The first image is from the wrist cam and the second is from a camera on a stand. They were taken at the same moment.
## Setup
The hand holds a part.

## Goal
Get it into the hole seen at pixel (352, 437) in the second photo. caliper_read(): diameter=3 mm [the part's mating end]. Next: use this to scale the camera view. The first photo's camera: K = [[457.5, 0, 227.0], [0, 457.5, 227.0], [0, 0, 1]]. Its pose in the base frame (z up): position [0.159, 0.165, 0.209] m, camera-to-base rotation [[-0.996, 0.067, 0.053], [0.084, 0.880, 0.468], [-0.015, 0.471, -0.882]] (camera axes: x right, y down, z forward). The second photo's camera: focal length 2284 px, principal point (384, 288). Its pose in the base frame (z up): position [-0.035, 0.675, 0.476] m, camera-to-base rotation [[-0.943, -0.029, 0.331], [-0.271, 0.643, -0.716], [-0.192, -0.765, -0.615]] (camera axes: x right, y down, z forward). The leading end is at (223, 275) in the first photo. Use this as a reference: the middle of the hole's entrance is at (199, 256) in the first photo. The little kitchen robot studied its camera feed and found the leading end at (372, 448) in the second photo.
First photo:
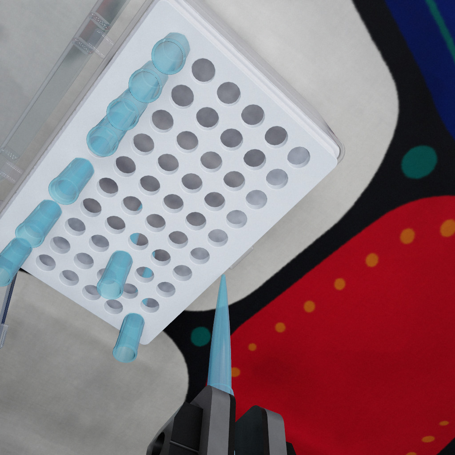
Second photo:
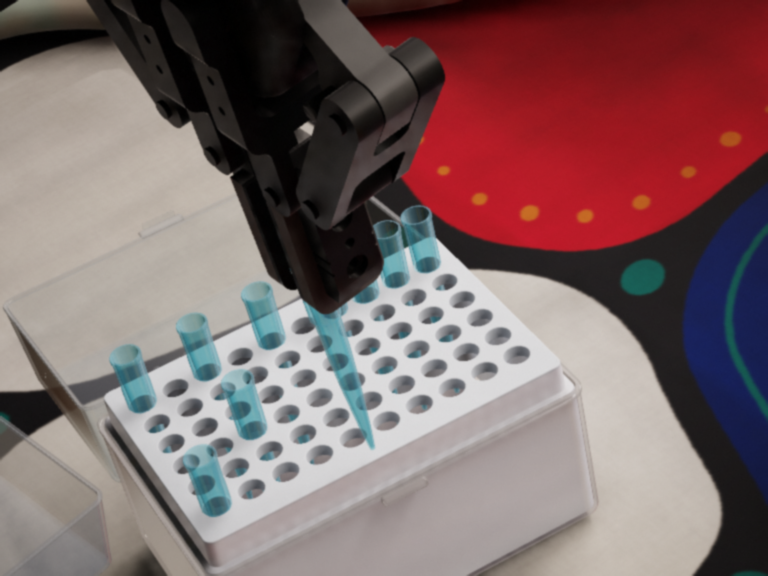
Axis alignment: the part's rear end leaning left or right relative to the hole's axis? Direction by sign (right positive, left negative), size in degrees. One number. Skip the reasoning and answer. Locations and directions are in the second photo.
-3
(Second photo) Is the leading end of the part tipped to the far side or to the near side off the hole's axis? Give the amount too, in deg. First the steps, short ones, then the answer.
Leading end at (372, 448)
50 mm back along its center line: (327, 320)
If it were straight, that would be at (334, 307)
The difference has a component of 9.9 px to the near side
At about 2.42 px/mm, that's 9.9 / 2.42 = 4.1 mm
Its rear end leans asin(4.1 / 50) = 5° that way, so its leading end points to the far side
Answer: far side, 5°
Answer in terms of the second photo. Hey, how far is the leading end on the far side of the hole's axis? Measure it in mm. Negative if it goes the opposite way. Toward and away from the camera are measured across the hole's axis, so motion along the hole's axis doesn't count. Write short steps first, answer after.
The second photo: leading end at (372, 448), hole at (352, 437)
The first photo: leading end at (223, 275), hole at (199, 256)
Let g be the gap along the axis, d the offset away from the second photo's camera, and s the offset to the right in the second photo
s ≈ 4.5 mm
In the second photo it looks -4.2 mm out along the axis: 0.75 g + 0.66 d = -4.2
In the first photo it looks 6.1 mm out along the axis: 0.53 g - 0.65 d - 0.54 s = 6.1
Solving: g = 3.5 mm, d = -10.3 mm
Answer: -10.3
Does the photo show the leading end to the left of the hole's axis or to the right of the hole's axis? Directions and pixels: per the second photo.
right
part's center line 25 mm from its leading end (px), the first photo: (221, 323)
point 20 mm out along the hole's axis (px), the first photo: (195, 287)
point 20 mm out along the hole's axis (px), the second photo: (337, 383)
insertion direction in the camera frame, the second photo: [0.19, 0.77, 0.61]
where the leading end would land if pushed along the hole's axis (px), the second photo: (375, 457)
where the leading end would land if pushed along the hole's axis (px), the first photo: (223, 270)
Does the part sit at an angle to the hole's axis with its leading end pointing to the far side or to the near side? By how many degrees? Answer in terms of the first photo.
near side, 6°
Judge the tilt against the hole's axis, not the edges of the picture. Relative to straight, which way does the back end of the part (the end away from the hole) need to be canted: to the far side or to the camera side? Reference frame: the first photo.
Camera side
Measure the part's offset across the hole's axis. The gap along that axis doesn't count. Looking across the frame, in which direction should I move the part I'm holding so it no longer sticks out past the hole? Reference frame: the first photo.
To the left.
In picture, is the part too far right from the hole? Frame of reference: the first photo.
Yes
